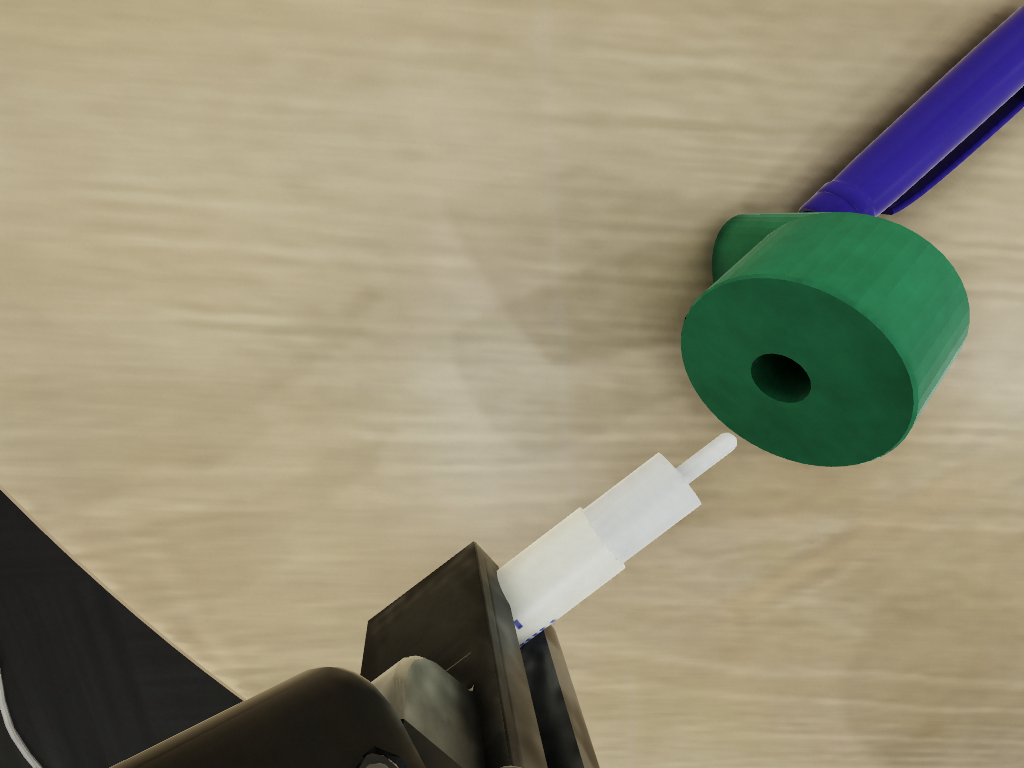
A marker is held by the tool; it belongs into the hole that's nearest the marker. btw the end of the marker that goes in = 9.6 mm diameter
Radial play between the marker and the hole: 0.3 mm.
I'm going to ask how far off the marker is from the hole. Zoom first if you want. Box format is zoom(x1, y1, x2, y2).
zoom(490, 220, 930, 660)
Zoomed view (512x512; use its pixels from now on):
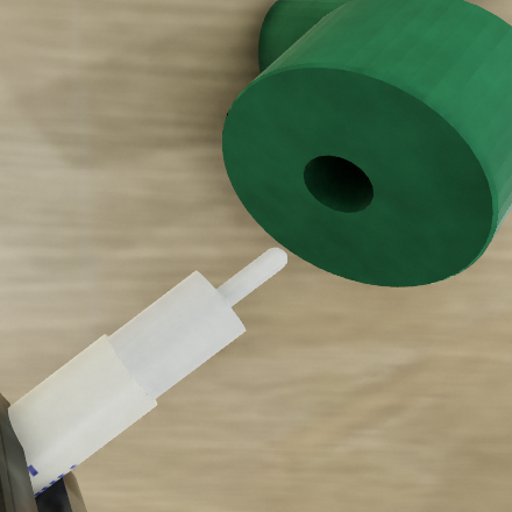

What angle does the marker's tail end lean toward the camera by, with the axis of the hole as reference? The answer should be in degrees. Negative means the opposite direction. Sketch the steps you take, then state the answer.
If it were straight, the marker would be seen about 52° from end-on
It's seen about 77° from end-on
Its tail end leans 77 - 52 = 25° away from the camera, so its leading end points toward the camera
Final answer: -25

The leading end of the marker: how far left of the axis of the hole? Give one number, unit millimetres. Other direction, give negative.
-0.5

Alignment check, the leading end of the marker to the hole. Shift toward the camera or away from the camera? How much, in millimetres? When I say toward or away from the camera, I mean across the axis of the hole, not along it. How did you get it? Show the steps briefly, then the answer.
Leading end at (284, 251), hole at (337, 184)
Gap along the axis ≈ 18.9 mm
Pushed straight in, it lands at (353, 170)
Its miss has a component of 21.0 px toward the camera
Scale that way ≈ 5.19 px/mm
Offset = 21.0 / 5.19 = 4.0 mm
Final answer: Away, 4.0 mm

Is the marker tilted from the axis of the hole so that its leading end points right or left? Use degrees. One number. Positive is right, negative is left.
11

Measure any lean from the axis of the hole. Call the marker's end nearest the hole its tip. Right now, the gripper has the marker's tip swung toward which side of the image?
Right
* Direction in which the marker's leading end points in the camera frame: [0.79, -0.61, -0.04]
